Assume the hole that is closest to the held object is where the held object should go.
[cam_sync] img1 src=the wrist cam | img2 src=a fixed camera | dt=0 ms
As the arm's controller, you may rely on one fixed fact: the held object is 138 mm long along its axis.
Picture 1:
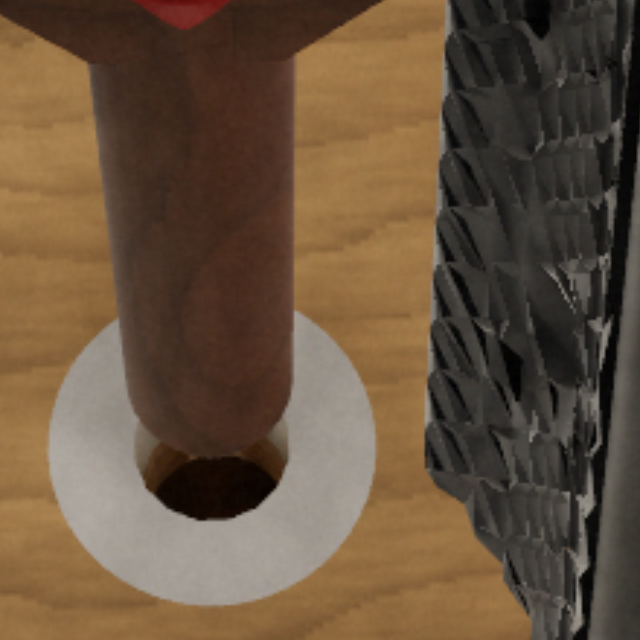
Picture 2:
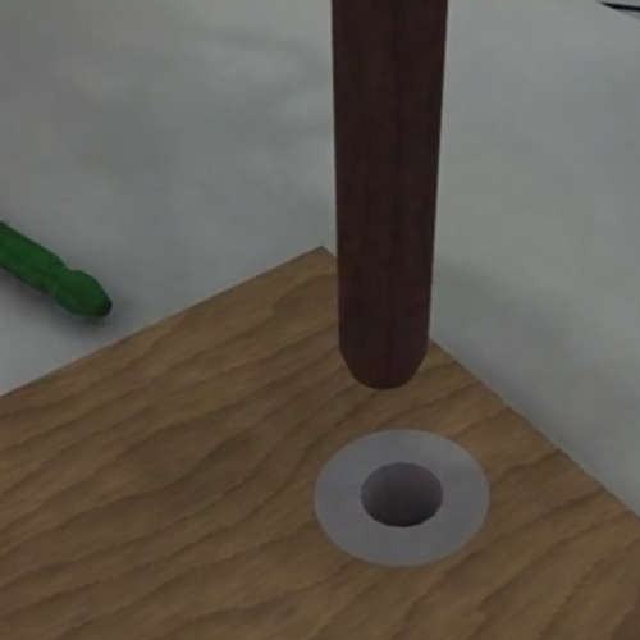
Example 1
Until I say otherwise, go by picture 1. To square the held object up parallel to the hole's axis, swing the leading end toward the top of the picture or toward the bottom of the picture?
up
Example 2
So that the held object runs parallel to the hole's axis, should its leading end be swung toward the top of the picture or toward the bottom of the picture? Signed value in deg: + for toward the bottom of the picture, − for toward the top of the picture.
-4
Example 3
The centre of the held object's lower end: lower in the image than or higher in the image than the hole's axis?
lower
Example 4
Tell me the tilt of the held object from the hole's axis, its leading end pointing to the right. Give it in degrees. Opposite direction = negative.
0
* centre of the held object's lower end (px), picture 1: [210, 397]
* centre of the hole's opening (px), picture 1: [211, 445]
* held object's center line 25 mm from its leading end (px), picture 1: [202, 259]
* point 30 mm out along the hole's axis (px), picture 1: [200, 325]
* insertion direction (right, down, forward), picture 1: [0.06, 0.31, 0.95]
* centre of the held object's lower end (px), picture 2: [383, 364]
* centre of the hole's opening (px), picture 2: [401, 494]
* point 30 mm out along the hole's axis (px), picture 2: [399, 333]
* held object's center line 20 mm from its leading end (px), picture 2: [385, 244]
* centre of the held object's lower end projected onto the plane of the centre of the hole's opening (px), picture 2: [386, 483]
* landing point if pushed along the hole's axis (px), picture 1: [218, 482]
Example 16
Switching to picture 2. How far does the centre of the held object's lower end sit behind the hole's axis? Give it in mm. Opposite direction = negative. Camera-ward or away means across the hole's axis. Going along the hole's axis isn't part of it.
+2.0
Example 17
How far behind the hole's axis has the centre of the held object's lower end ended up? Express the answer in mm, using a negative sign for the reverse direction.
+2.0
